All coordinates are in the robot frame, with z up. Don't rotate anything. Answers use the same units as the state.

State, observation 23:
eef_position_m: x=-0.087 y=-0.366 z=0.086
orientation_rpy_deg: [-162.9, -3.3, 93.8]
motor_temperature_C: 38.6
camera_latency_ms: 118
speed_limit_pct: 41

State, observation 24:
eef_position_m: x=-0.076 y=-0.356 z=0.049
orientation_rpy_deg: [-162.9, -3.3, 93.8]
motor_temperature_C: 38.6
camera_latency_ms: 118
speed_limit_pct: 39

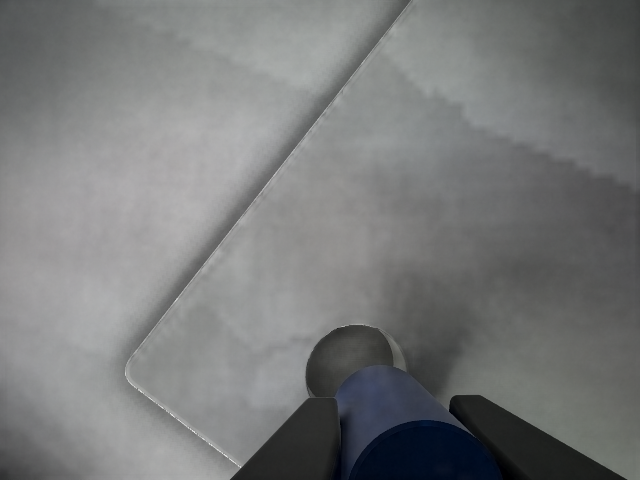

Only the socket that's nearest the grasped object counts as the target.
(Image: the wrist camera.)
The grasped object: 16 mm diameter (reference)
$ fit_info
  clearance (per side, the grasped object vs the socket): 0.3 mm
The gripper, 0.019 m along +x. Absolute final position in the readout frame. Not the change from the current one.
x=-0.057 y=-0.356 z=0.049
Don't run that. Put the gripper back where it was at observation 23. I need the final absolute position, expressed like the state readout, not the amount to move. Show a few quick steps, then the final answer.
Now at x=-0.076 y=-0.356 z=0.049
Move by x=-0.011 y=-0.010 z=0.037
x: -0.076 - 0.011 = -0.087
y: -0.356 - 0.010 = -0.366
z: 0.049 + 0.037 = 0.086
So: x=-0.087 y=-0.366 z=0.086
